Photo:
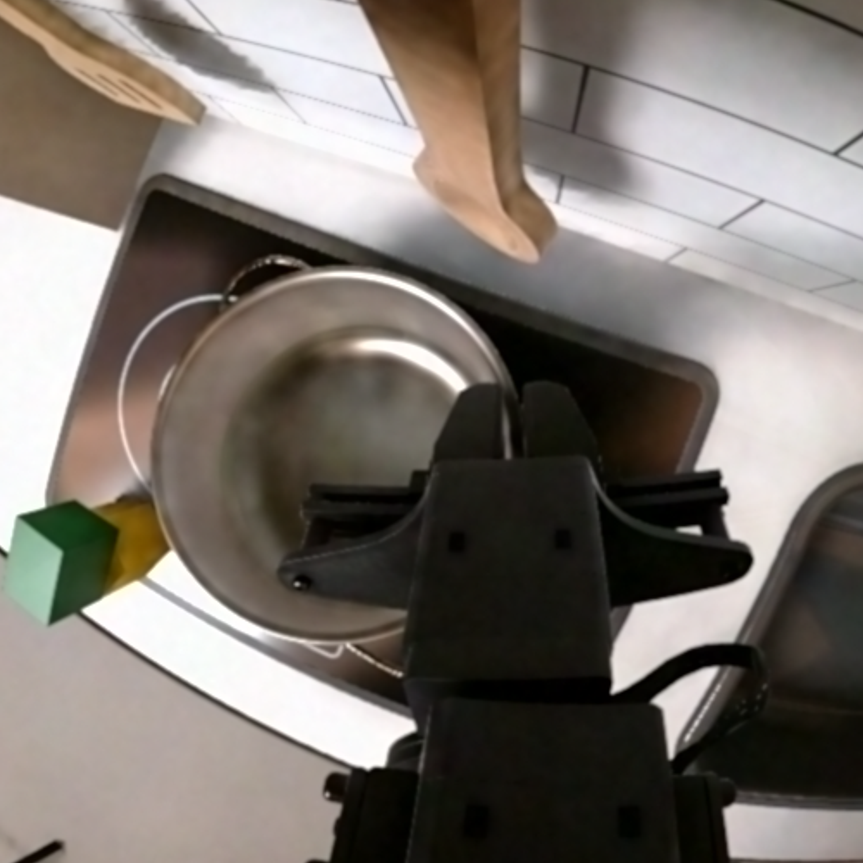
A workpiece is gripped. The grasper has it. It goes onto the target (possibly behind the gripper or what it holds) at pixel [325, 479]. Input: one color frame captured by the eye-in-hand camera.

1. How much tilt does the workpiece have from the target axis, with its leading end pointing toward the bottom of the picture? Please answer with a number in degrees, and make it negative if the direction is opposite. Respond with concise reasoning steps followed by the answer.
Leading end at (363, 468)
50 mm back along its center line: (322, 448)
If it were straight, that would be at (320, 499)
The difference has a component of 49.4 px toward the top of the picture
At about 3.18 px/mm, that's 49.4 / 3.18 = 15.5 mm
Its back end leans asin(15.5 / 50) = 18° that way, so its leading end points toward the bottom of the picture
=> 18
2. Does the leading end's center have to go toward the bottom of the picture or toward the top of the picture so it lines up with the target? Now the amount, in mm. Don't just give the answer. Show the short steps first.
Leading end at (363, 468), target at (325, 479)
Gap along the axis ≈ 18.3 mm
Pushed straight on, it lands at (375, 459)
Its miss has a component of 23.3 px toward the top of the picture
Scale that way ≈ 2.35 px/mm
Offset = 23.3 / 2.35 = 9.9 mm
=> 9.9 mm down
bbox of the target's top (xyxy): [49, 184, 707, 750]
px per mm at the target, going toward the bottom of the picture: 2.3
